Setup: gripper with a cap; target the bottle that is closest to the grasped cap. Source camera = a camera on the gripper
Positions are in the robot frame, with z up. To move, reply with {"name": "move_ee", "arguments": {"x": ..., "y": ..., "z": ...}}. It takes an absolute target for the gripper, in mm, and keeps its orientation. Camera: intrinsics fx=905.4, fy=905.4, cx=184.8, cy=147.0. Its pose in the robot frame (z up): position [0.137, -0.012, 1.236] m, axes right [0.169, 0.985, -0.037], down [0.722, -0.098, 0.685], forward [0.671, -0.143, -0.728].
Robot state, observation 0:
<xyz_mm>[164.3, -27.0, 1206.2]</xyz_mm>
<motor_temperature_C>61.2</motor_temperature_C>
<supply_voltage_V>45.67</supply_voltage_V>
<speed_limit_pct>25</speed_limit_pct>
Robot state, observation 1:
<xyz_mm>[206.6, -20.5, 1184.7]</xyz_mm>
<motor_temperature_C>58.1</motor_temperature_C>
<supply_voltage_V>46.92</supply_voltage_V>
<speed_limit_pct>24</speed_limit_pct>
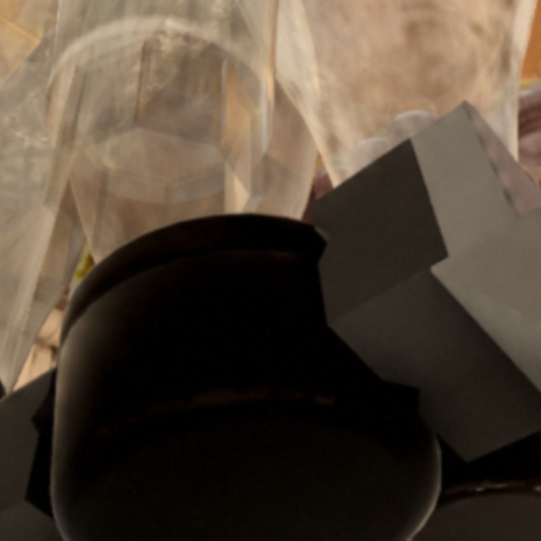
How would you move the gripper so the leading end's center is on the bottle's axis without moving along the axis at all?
{"name": "move_ee", "arguments": {"x": 210.1, "y": -29.5, "z": 1184.7}}
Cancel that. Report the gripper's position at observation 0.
[164.3, -27.0, 1206.2]
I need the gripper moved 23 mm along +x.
{"name": "move_ee", "arguments": {"x": 229.6, "y": -20.5, "z": 1184.7}}
